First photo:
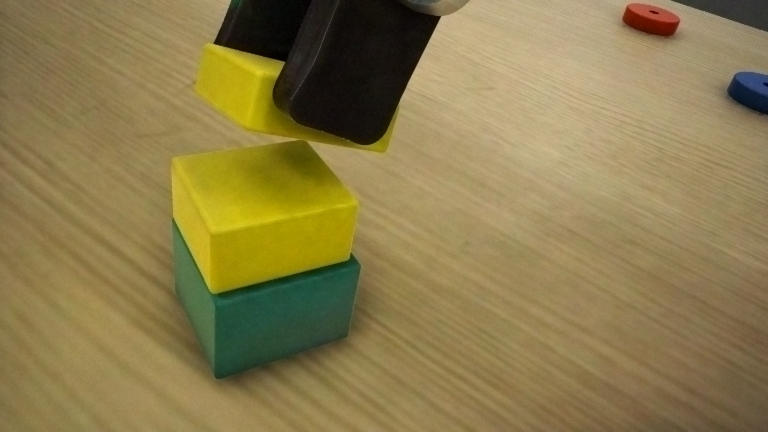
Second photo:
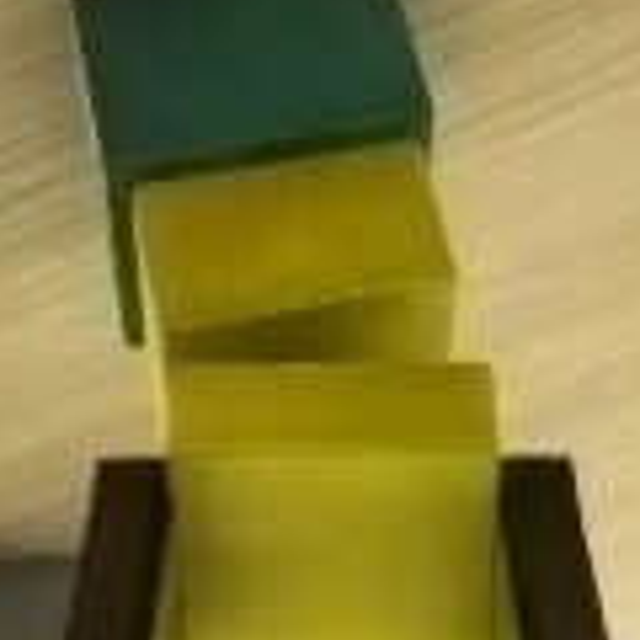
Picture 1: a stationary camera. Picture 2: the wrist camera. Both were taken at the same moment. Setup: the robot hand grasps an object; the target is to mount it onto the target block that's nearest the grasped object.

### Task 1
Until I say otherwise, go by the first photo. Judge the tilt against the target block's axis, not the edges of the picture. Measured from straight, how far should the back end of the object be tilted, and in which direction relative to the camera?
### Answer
19°, toward the camera
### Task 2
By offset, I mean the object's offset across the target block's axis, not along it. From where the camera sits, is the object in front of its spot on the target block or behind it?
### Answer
behind
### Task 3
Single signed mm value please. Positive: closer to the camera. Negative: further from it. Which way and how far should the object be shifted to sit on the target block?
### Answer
2.4
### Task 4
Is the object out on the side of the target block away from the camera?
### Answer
Yes
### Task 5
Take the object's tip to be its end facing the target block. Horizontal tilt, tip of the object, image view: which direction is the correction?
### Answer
Right
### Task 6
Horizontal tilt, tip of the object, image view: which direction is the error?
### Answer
Left
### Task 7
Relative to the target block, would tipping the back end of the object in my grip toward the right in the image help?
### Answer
No
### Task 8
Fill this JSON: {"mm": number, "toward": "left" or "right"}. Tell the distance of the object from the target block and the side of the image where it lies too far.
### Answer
{"mm": 4.3, "toward": "right"}
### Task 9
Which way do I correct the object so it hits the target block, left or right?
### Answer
left
